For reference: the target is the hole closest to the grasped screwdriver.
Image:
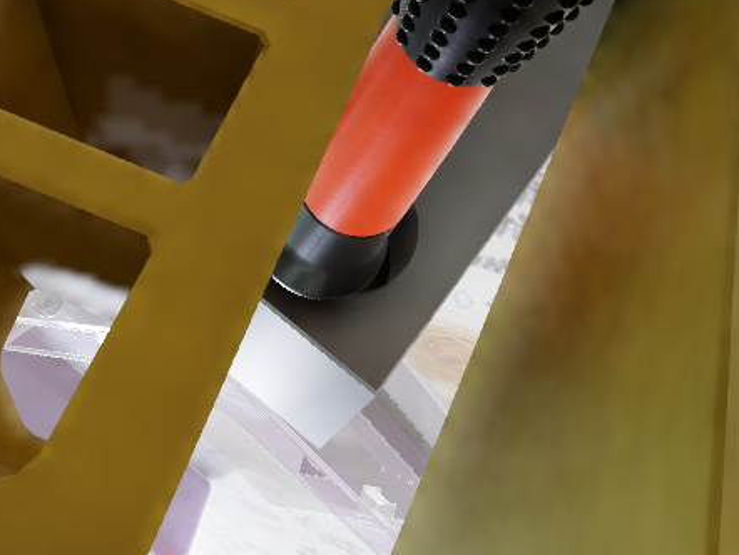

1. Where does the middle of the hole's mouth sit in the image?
(340, 216)
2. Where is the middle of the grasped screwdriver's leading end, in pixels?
(317, 237)
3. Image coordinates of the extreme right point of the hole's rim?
(418, 223)
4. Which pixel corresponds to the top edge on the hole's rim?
(337, 144)
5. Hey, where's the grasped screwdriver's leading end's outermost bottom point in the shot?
(318, 303)
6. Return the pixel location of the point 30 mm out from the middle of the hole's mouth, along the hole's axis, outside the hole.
(420, 92)
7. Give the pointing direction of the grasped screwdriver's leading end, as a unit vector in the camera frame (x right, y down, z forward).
[-0.18, 0.44, 0.88]
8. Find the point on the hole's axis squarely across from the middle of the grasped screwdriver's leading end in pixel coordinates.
(343, 211)
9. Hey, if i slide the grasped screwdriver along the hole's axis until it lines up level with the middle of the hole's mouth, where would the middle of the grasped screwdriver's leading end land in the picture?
(314, 242)
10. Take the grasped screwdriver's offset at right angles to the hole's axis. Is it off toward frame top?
No
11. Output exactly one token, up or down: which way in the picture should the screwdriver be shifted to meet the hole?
up
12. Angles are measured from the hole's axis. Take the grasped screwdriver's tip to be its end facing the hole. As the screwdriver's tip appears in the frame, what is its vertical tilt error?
Tip tilted up
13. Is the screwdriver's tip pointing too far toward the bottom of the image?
No
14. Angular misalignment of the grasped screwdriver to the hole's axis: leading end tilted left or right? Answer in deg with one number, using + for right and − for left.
+0.8
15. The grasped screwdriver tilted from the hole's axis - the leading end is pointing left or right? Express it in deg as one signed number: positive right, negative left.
+0.8
